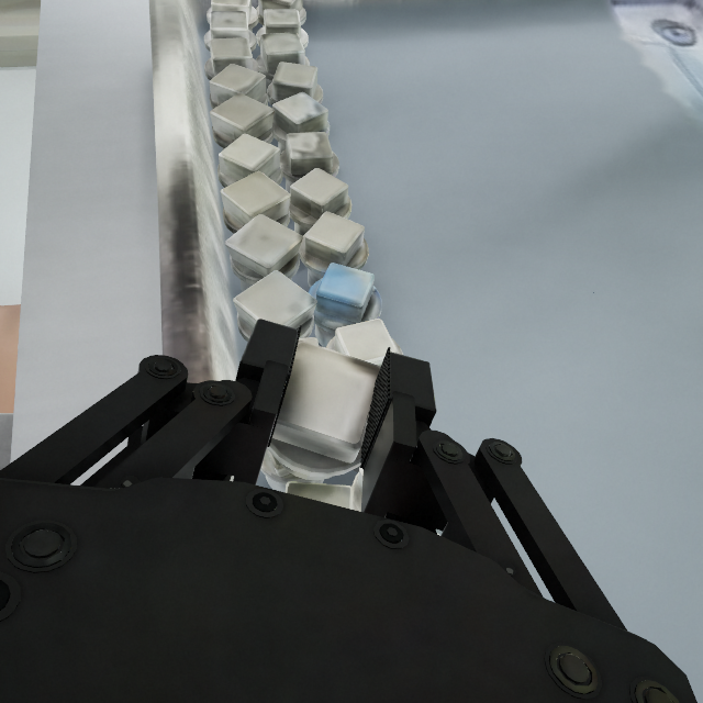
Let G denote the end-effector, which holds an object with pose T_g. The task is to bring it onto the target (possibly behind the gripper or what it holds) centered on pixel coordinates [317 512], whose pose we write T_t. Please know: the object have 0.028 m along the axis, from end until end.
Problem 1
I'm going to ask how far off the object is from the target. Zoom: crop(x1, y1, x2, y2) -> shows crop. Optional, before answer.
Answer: crop(120, 290, 460, 630)
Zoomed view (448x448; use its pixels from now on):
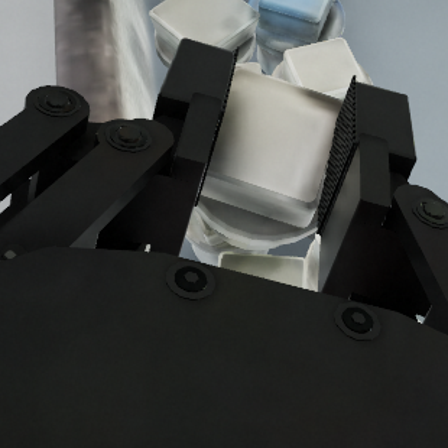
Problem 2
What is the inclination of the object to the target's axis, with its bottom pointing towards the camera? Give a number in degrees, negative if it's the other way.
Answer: -9
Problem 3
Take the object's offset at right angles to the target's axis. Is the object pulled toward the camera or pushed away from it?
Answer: pushed
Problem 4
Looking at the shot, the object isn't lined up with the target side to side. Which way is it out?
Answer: Left
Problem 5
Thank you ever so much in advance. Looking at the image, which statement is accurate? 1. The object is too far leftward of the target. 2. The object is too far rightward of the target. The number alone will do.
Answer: 1
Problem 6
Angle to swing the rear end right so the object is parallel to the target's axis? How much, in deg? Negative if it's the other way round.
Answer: -4
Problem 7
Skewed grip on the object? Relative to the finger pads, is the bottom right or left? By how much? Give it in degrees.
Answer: Right, 3 deg
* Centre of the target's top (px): (260, 293)
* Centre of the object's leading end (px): (254, 199)
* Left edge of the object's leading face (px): (200, 193)
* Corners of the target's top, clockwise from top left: (220, 248), (307, 255), (303, 340), (210, 333)
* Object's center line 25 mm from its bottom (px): (271, 142)
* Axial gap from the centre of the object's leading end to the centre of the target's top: 29 mm
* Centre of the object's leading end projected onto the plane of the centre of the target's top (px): (249, 271)
